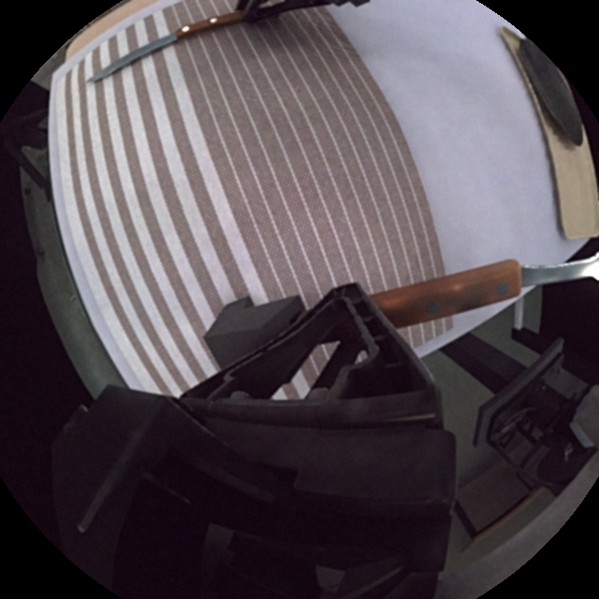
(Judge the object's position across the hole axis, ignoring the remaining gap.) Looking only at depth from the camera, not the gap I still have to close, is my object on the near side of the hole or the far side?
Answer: It's on the near side.
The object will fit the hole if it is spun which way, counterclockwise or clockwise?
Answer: clockwise
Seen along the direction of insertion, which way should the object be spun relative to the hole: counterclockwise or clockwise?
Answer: It should be spun clockwise.
